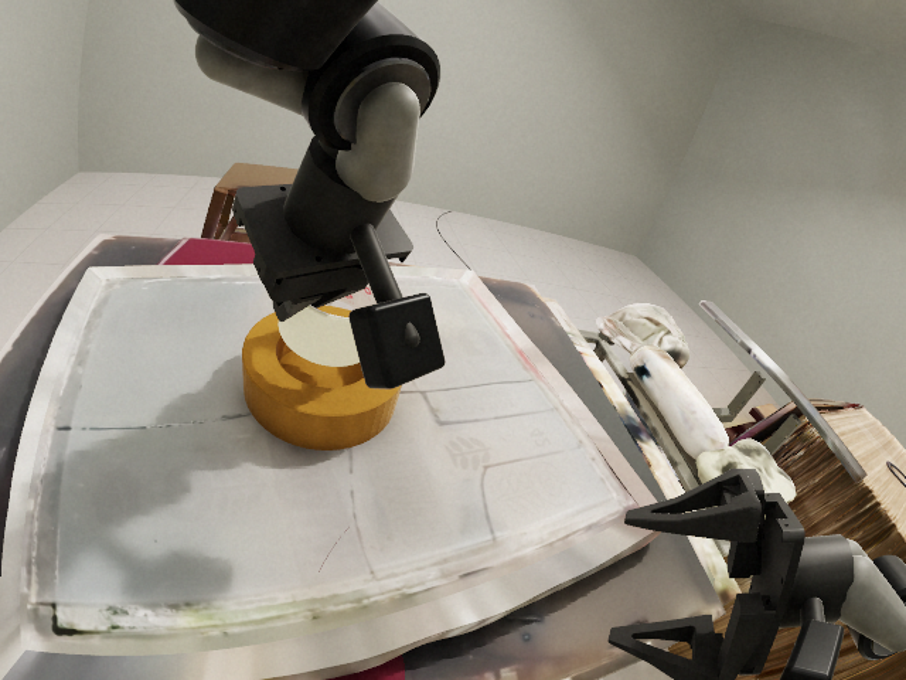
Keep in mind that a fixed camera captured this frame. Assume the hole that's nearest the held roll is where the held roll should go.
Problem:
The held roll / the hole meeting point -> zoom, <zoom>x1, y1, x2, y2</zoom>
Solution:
<zoom>240, 250, 430, 440</zoom>
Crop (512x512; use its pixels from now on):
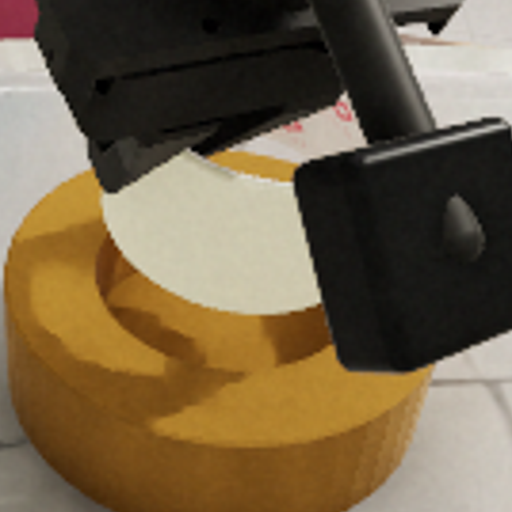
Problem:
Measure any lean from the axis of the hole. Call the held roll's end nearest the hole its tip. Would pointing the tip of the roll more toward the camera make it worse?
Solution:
No
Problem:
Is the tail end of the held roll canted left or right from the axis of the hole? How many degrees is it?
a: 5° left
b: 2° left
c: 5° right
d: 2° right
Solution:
c
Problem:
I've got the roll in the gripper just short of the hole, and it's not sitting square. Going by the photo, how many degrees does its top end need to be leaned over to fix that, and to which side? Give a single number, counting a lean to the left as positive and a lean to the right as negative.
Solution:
5°
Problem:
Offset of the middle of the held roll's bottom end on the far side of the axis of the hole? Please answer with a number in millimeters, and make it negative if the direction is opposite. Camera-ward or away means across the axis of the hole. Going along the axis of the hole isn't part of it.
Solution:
0.1
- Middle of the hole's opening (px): x=228, y=274
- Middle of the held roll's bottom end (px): x=237, y=210
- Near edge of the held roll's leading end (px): x=221, y=311
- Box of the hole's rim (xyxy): [94, 194, 358, 370]
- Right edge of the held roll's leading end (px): x=368, y=238
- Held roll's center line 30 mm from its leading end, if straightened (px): x=249, y=129
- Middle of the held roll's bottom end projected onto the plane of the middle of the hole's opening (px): x=228, y=274
